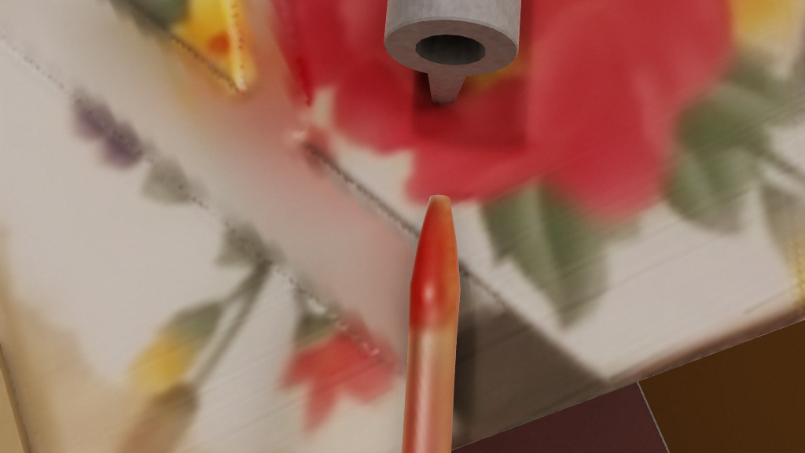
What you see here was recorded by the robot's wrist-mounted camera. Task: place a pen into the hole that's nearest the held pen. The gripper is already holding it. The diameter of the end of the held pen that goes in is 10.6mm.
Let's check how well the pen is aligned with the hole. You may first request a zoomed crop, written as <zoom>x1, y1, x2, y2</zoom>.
<zoom>230, 0, 680, 450</zoom>
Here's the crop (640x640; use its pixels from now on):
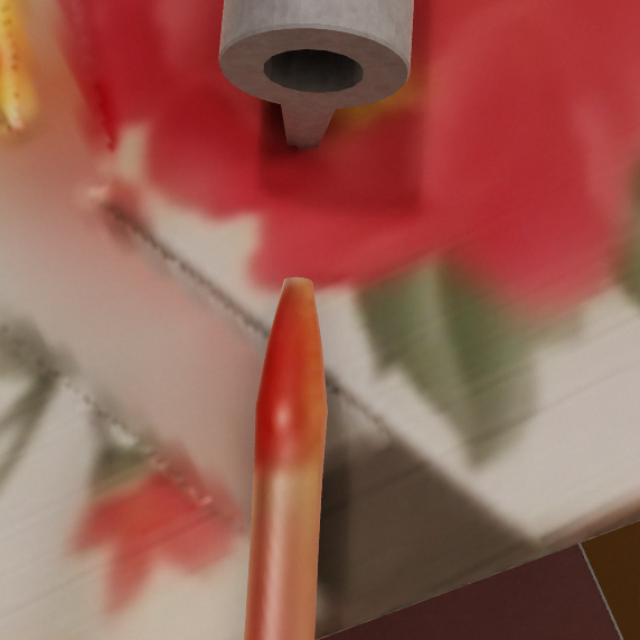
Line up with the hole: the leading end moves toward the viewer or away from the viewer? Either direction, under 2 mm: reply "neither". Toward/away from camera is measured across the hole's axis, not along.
Toward
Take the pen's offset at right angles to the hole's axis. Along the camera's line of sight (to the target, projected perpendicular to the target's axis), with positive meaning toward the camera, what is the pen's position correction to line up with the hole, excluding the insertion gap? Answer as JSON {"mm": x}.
{"mm": 2.7}
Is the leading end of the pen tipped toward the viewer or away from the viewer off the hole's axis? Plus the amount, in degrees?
2.5° away
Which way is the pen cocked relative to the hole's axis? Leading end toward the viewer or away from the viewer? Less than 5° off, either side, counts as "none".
none
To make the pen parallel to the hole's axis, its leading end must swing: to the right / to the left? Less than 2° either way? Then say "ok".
ok
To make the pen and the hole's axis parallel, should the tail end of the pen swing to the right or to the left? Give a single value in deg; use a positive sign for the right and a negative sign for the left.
-1.3
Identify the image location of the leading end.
[298, 281]
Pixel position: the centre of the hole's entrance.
[313, 71]
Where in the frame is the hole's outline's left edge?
[262, 68]
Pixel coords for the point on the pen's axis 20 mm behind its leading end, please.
[291, 411]
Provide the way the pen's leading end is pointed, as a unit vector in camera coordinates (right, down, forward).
[0.06, -0.97, 0.23]
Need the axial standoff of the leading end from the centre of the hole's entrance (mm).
32.8
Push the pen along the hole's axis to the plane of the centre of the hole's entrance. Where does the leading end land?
[313, 79]
